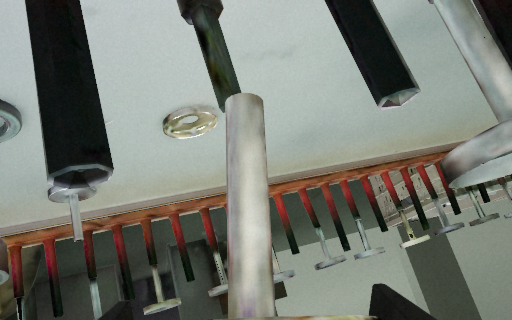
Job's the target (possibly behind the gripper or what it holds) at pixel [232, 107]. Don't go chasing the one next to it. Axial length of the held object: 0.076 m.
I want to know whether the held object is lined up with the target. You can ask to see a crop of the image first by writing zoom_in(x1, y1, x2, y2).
zoom_in(180, 60, 310, 190)
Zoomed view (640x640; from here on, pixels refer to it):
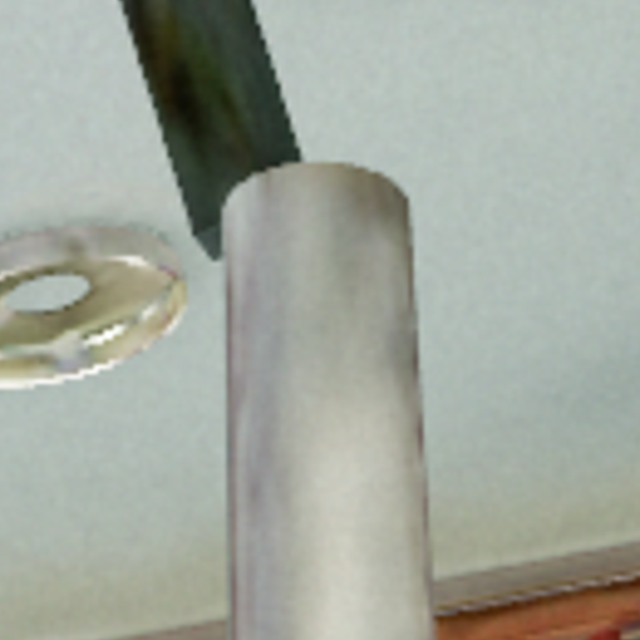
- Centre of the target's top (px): (259, 235)
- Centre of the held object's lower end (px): (316, 213)
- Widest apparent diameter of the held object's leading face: 187 px
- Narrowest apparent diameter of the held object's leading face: 100 px
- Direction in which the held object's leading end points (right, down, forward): [-0.04, -0.91, 0.41]
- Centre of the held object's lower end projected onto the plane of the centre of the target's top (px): (307, 182)
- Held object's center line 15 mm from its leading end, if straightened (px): (376, 418)
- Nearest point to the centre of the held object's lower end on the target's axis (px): (267, 266)
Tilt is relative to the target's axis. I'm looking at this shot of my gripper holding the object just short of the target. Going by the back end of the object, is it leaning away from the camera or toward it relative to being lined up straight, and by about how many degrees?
Toward the camera, 6°
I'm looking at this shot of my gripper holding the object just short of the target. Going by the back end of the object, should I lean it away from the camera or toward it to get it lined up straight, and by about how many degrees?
Away from the camera, 6°
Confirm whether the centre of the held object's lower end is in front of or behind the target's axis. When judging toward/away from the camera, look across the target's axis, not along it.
In front
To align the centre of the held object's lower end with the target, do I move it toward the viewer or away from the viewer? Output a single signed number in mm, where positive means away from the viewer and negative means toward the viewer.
6
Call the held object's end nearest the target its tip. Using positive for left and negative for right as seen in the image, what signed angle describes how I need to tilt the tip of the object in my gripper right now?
12°
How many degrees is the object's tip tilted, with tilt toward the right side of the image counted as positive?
12°
